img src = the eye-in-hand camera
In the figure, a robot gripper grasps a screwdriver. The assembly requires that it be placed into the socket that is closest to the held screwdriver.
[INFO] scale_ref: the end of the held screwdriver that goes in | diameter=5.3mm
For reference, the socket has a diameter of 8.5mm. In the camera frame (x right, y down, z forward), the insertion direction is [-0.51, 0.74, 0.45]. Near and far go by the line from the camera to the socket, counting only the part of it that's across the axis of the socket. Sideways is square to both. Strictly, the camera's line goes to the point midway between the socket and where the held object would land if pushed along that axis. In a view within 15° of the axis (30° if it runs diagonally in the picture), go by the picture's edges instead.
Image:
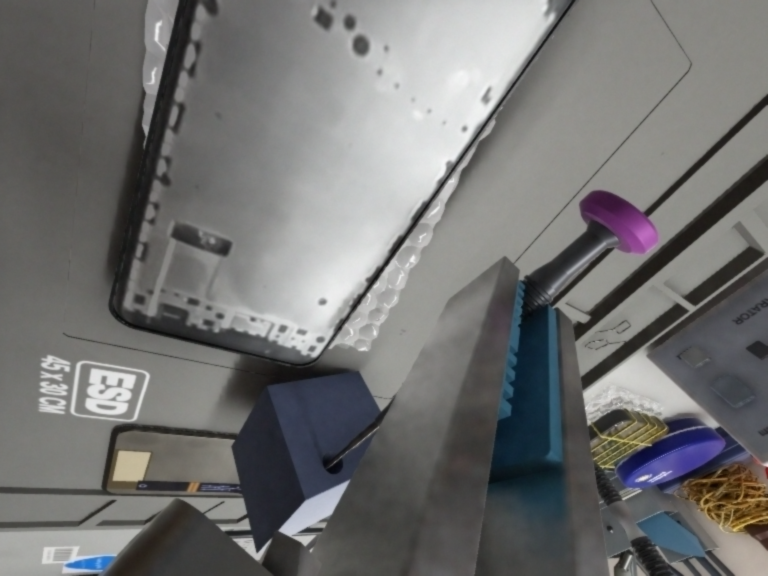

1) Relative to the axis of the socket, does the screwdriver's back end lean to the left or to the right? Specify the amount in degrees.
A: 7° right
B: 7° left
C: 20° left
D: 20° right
A
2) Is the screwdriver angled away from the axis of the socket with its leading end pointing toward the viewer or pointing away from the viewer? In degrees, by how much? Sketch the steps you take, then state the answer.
If it were straight, the screwdriver would be seen about 35° from end-on
It's seen about 46° from end-on
Its back end leans 46 - 35 = 11° away from the viewer, so its leading end points toward the viewer
So: 11° toward
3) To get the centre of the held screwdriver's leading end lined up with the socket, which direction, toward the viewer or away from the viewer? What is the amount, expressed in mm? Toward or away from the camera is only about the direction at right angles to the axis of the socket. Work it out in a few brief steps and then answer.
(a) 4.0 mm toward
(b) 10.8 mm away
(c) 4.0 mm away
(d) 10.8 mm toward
Leading end at (325, 467), socket at (332, 462)
Gap along the axis ≈ 0.3 mm
Pushed straight in, it lands at (324, 468)
Its miss has a component of 10.0 px toward the viewer
Scale that way ≈ 2.48 px/mm
Offset = 10.0 / 2.48 = 4.0 mm
So: c
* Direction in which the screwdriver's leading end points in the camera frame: [-0.66, 0.68, 0.30]
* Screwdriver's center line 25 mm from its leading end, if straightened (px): (357, 431)
